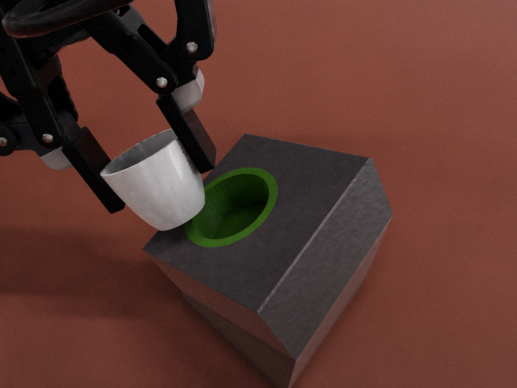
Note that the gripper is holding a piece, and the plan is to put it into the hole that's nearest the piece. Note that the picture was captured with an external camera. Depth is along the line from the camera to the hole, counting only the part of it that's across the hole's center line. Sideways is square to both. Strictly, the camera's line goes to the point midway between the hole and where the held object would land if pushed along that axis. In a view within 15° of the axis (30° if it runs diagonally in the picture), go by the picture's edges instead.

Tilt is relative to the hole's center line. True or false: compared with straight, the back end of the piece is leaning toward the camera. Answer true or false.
false

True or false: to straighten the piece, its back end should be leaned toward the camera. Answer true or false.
true

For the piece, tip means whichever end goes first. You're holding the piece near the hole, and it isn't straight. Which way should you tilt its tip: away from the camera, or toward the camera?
away

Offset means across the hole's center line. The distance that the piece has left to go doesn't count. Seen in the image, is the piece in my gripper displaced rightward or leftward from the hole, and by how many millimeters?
Leftward, 22 mm

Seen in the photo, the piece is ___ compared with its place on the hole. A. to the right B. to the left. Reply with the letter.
B
